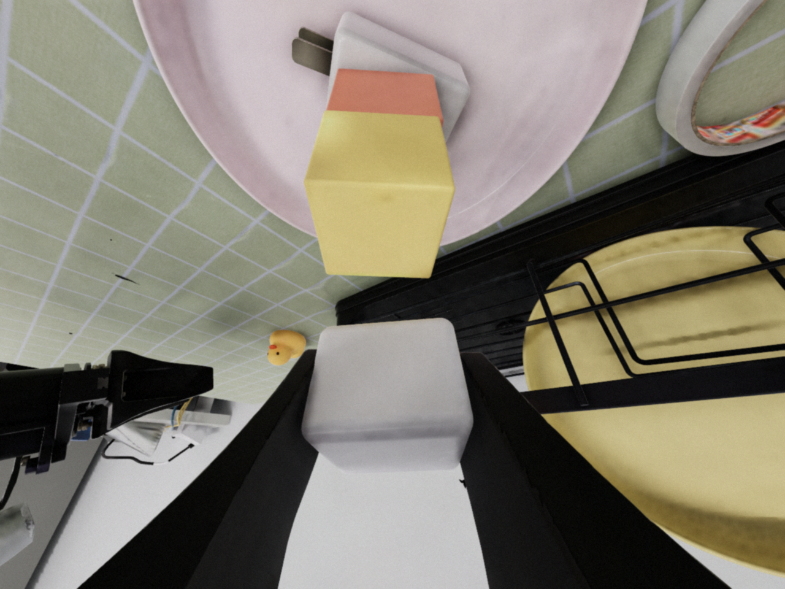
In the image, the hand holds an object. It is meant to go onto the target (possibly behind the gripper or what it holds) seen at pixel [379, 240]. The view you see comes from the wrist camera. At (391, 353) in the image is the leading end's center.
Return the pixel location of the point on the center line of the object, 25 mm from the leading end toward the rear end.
(393, 449)
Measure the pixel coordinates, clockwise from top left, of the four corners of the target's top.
(300, 181), (457, 188), (430, 279), (325, 276)
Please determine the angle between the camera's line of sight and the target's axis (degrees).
45°
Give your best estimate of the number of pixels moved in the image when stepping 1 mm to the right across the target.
3.7
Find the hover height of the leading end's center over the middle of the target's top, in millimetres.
23.7 mm
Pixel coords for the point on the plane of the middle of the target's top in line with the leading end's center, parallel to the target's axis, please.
(391, 287)
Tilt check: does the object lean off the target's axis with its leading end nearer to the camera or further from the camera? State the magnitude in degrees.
further, 11°
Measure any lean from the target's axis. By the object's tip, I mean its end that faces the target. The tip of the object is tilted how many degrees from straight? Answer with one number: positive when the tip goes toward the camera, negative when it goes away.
-11°
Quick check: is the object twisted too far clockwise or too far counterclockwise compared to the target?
counterclockwise
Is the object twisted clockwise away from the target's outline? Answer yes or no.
No
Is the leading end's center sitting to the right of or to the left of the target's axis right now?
right
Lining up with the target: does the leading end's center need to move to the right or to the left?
left
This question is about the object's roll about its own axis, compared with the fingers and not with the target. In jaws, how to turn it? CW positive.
+8°
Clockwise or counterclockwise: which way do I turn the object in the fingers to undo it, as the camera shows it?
clockwise
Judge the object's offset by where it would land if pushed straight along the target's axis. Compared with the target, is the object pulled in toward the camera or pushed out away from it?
Pushed out
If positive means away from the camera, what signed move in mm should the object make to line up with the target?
-22.1 mm
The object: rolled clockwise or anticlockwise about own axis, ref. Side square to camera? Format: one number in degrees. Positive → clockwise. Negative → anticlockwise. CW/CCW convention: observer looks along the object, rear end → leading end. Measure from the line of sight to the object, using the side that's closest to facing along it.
-5
